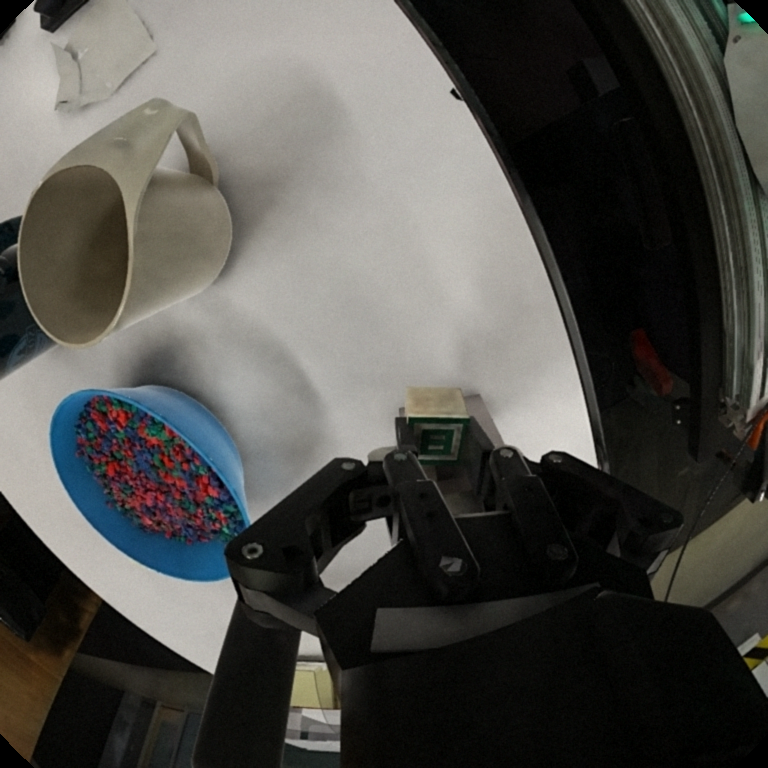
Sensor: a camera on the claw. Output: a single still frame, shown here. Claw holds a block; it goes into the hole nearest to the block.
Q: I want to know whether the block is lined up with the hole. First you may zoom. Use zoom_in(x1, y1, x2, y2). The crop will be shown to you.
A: zoom_in(340, 360, 580, 600)
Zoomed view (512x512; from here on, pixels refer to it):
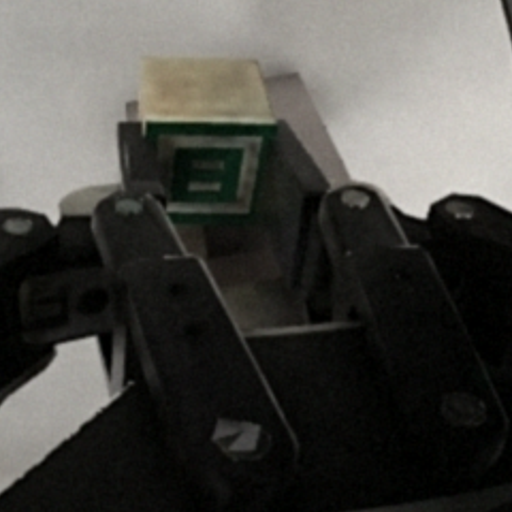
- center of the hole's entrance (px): (268, 235)
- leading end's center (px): (194, 185)
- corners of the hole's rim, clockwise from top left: (198, 208), (315, 187), (347, 264), (213, 289)
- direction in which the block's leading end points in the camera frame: [-0.02, 0.87, 0.50]
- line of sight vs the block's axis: 51°
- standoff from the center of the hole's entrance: 6 mm
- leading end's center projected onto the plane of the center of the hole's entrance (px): (198, 205)
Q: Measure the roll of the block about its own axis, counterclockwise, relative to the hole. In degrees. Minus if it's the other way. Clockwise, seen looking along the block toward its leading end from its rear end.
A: -1
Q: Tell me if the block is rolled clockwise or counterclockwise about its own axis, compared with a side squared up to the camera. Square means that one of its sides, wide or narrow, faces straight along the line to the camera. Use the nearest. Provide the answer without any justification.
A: counterclockwise
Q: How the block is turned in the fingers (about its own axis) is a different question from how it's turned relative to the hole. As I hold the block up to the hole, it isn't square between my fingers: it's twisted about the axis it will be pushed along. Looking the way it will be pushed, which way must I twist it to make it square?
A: Counterclockwise
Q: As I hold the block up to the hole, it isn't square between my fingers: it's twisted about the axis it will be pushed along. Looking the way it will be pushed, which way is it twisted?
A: Clockwise
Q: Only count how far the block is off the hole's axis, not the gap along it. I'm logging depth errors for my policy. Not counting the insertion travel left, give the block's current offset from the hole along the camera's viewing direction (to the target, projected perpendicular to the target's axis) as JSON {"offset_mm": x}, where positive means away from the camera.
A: {"offset_mm": 15}
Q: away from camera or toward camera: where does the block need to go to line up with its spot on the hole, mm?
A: toward camera, 15 mm
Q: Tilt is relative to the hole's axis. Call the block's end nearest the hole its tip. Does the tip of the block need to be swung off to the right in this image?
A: Yes.
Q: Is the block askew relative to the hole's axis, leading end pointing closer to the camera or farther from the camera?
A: farther
